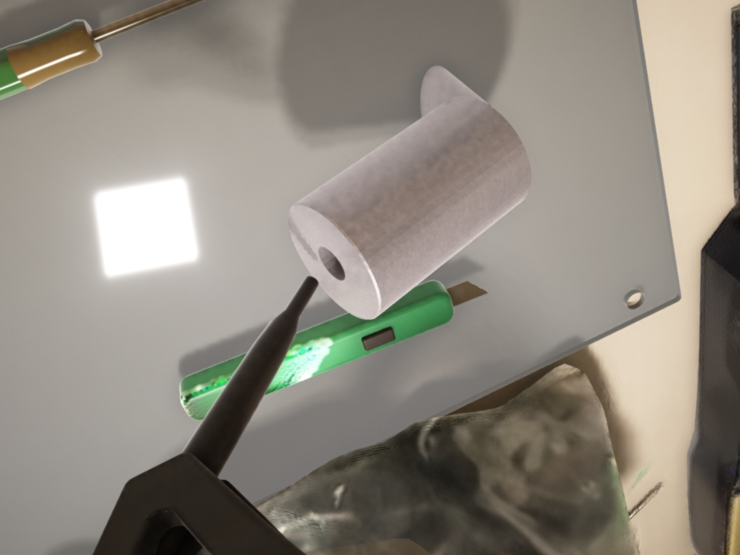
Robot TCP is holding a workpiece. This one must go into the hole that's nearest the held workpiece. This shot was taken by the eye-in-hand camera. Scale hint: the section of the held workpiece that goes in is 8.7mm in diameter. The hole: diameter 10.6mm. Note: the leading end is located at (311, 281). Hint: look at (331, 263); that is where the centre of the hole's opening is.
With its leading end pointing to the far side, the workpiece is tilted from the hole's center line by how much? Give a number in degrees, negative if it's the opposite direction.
23
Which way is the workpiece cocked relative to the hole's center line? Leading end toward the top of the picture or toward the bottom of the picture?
up
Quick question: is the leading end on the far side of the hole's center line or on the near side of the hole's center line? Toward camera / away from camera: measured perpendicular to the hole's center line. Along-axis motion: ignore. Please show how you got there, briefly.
Leading end at (311, 281), hole at (331, 263)
Gap along the axis ≈ 5.5 mm
Pushed straight in, it lands at (327, 270)
Its miss has a component of 7.1 px to the far side
Scale that way ≈ 1.35 px/mm
Offset = 7.1 / 1.35 = 5.3 mm
Answer: far side
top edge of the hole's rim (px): (319, 247)
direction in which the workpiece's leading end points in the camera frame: [0.37, -0.65, 0.66]
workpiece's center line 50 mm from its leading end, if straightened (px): (153, 398)
